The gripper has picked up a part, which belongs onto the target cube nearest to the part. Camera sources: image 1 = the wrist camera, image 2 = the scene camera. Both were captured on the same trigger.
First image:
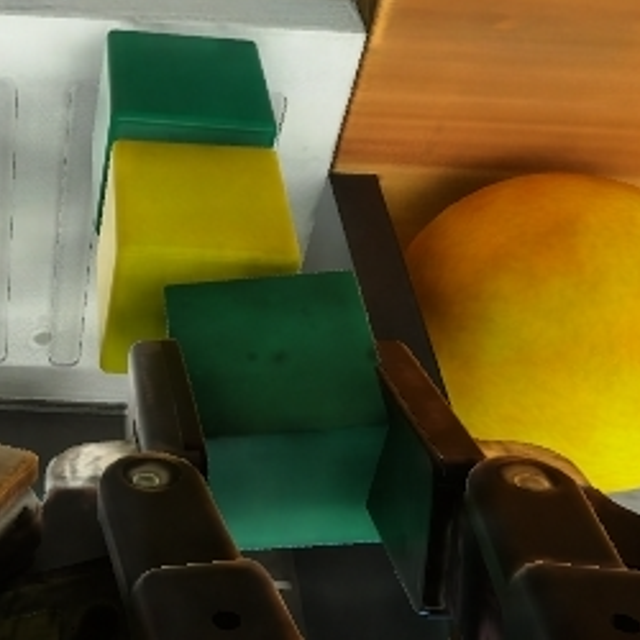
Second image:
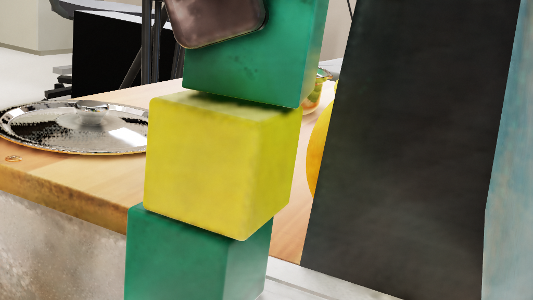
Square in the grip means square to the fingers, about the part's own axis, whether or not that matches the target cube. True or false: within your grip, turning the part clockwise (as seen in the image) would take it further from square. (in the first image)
False
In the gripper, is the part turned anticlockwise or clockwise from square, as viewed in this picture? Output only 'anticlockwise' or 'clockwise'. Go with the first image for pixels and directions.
anticlockwise
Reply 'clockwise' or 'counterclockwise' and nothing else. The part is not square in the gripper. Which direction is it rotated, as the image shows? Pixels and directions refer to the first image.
counterclockwise
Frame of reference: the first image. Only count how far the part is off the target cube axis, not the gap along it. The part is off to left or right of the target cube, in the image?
Right
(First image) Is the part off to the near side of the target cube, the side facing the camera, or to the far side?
far
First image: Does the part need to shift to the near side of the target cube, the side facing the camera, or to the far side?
near
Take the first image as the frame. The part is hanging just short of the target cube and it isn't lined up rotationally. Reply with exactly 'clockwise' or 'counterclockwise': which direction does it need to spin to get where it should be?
clockwise
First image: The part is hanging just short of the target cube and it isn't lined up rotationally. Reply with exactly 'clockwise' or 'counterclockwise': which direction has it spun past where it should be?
counterclockwise
